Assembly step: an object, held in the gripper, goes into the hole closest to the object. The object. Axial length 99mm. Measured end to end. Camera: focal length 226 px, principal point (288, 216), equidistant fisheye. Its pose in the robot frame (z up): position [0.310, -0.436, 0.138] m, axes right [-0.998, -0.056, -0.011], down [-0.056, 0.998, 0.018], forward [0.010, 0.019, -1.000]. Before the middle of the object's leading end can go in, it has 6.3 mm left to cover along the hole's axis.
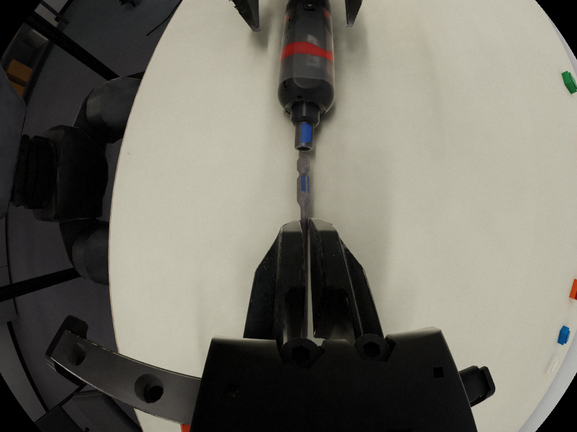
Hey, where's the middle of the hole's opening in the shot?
(303, 148)

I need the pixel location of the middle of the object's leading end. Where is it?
(303, 159)

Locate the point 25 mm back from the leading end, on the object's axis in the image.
(303, 200)

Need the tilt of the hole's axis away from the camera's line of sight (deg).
74

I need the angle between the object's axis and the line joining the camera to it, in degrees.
54

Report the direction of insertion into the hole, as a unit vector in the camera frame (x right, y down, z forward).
[0.06, -1.00, -0.02]

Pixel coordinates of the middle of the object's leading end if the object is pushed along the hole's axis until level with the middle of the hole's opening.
(303, 148)

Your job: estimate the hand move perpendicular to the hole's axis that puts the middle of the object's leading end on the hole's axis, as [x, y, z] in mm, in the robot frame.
[0.0, 0.0, -0.6]

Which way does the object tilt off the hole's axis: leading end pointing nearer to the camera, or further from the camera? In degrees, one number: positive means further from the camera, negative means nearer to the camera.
+22

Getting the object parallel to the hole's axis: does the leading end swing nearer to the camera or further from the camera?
Nearer

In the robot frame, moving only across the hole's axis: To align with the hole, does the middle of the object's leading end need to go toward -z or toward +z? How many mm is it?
1 mm -z

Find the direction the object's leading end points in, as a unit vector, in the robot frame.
[0.04, -0.92, -0.38]
